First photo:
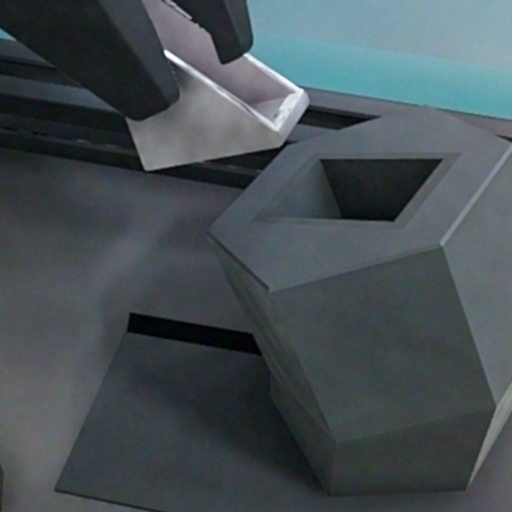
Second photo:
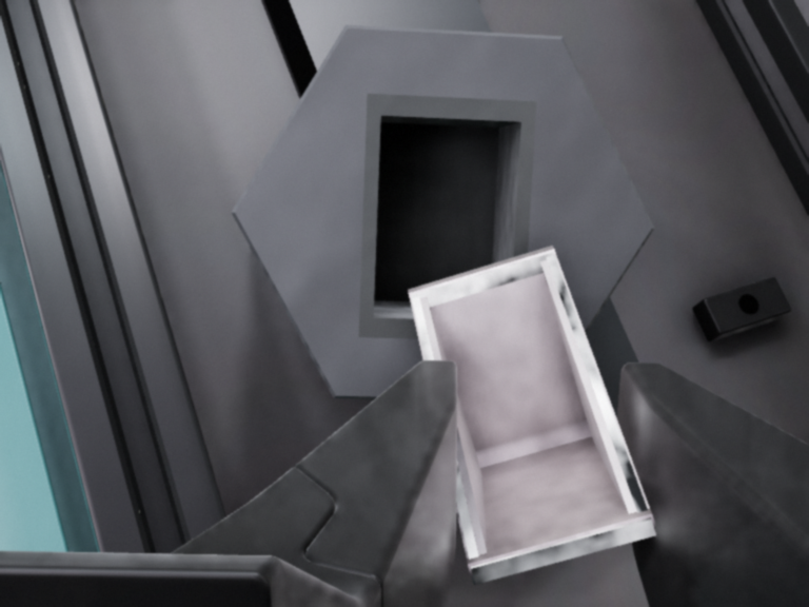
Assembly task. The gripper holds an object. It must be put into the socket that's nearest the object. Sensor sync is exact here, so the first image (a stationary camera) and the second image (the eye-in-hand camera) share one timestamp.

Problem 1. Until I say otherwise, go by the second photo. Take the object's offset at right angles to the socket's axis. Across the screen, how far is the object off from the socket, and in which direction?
6.4 mm to the right
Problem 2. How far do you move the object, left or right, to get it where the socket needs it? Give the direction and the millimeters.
6.4 mm left
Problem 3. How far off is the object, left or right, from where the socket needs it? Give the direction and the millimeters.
6.4 mm right
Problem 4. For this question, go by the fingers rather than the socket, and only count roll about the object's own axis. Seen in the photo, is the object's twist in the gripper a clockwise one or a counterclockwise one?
It's a counterclockwise twist.
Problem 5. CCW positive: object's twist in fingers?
+17.4°
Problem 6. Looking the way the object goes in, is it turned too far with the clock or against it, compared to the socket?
Against it
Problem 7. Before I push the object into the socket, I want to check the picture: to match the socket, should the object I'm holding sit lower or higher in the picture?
higher
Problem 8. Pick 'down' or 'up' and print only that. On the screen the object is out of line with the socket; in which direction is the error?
down
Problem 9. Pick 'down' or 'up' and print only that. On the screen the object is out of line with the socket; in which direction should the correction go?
up
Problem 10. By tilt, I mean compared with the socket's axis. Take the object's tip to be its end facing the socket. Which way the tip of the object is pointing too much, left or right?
It points too much to the right.
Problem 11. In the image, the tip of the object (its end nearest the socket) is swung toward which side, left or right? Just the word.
right
